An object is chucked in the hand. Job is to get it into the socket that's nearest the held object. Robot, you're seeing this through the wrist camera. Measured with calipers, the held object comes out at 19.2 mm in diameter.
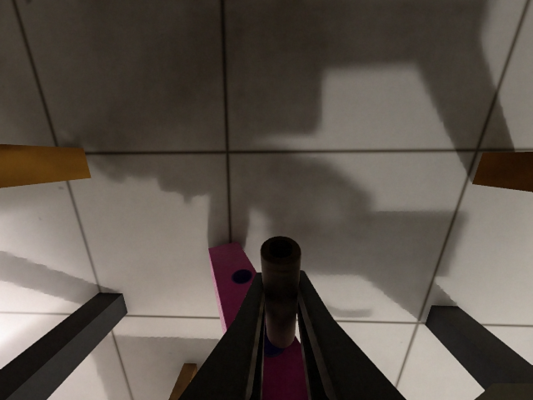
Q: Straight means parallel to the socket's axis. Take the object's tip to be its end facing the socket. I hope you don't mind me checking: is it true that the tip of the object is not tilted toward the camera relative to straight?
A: Yes
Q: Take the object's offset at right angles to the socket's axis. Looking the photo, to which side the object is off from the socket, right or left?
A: Right
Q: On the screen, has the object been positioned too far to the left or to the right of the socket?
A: It has been positioned too far to the right.
